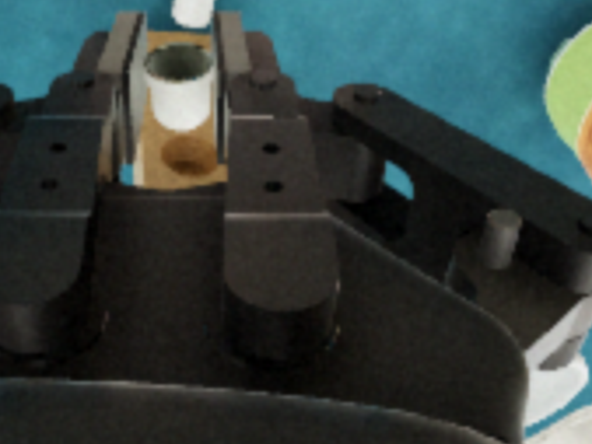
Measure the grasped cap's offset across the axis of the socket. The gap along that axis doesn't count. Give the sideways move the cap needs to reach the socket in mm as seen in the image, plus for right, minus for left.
+4.0 mm

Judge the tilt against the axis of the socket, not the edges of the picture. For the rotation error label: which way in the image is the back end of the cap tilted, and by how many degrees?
Left, 9°

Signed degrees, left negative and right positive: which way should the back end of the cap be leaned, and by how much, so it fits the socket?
+9°

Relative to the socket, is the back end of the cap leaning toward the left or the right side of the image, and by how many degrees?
Toward the left side, 9 degrees

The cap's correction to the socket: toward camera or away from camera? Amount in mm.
Away from camera, 4.7 mm.
